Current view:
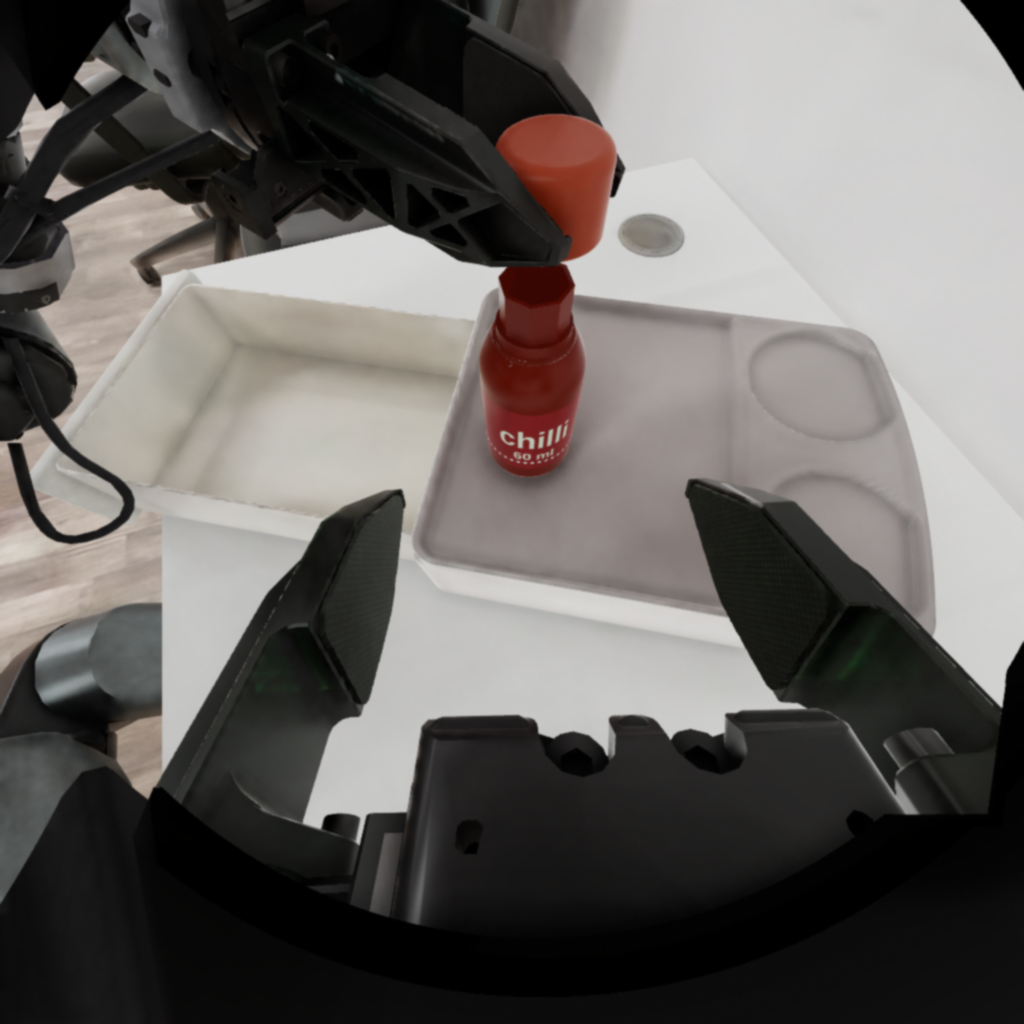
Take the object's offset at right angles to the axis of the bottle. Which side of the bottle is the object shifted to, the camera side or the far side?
The far side, 0.8 mm.
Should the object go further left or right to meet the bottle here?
left
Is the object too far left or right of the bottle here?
right
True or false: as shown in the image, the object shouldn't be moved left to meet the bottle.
False
